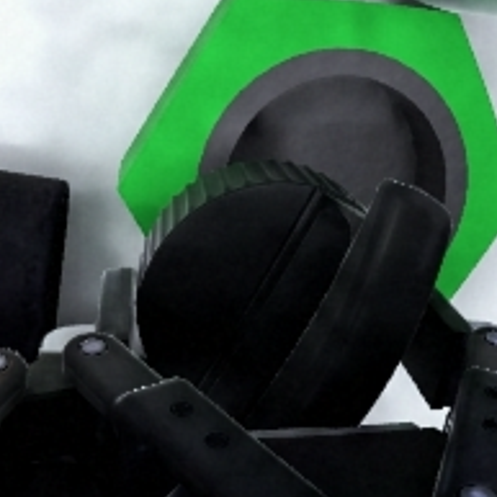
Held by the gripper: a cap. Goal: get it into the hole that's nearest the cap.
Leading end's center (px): (259, 275)
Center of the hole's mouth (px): (340, 194)
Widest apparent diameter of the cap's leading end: 238 px
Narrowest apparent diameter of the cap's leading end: 212 px
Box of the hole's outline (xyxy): [223, 76, 446, 302]
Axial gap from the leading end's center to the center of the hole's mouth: 10.4 mm
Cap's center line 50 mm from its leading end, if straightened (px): (298, 372)
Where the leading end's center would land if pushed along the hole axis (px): (253, 260)

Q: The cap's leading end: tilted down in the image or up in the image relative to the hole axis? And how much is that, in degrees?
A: Up, 1°

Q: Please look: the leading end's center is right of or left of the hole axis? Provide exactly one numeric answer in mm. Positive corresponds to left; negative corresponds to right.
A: 24.9

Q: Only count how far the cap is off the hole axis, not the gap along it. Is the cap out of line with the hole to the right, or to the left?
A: left

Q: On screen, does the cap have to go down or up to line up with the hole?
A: Up

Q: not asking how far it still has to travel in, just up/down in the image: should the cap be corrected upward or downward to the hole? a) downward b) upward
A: b

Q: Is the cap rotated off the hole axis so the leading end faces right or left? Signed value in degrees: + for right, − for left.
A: 0

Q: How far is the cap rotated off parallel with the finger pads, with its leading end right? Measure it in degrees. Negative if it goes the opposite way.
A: 0
